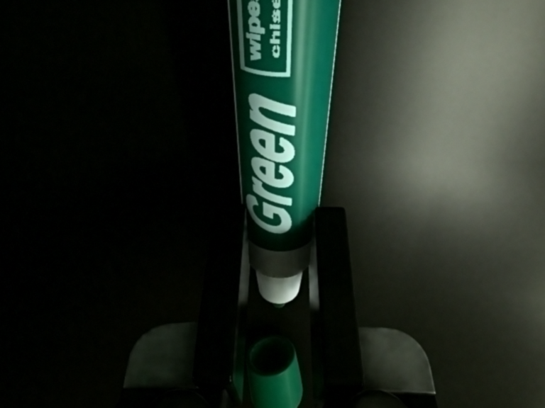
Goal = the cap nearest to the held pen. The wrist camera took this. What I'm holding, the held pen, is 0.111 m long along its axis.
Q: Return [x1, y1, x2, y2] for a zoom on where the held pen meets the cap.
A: [170, 118, 460, 408]
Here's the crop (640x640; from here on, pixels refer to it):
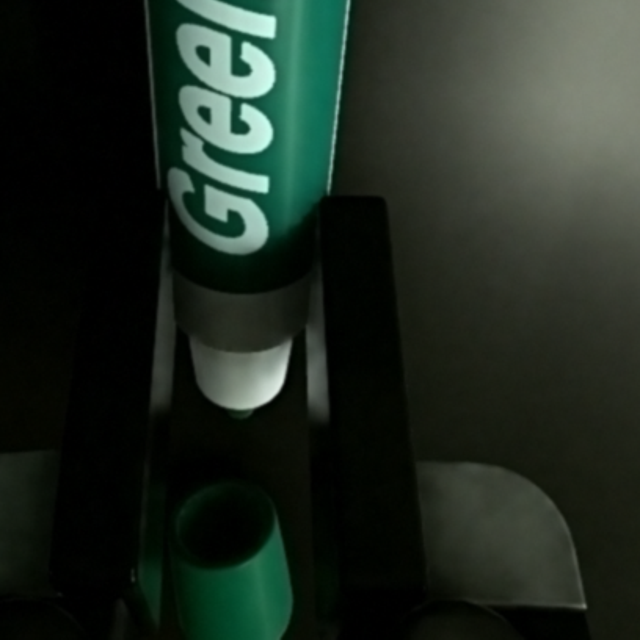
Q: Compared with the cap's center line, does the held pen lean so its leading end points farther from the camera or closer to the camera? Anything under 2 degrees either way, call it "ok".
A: farther
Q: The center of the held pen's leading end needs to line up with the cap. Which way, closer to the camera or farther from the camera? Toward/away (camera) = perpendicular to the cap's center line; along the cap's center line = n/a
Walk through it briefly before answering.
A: Leading end at x=239, y=409, cap at x=221, y=521
Gap along the axis ≈ 25.1 mm
Pushed straight in, it lands at x=265, y=528
Its miss has a component of 18.5 px closer to the camera
Scale that way ≈ 5.84 px/mm
Offset = 18.5 / 5.84 = 3.2 mm
Answer: farther
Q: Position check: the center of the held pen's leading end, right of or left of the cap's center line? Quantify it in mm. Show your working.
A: Leading end at x=239, y=409, cap at x=221, y=521
Gap along the axis ≈ 25.1 mm
Pushed straight in, it lands at x=265, y=528
Its miss has a component of 41.5 px right
Scale that way ≈ 6.86 px/mm
Offset = 41.5 / 6.86 = 6.0 mm
Answer: 6.0 mm right
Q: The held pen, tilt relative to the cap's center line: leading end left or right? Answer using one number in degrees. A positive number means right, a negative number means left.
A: -8
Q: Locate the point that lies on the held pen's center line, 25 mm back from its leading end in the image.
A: x=241, y=272
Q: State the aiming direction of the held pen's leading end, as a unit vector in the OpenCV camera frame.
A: [0.00, 0.77, 0.64]
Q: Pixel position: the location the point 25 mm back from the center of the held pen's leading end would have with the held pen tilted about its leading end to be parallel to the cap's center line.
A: x=206, y=258
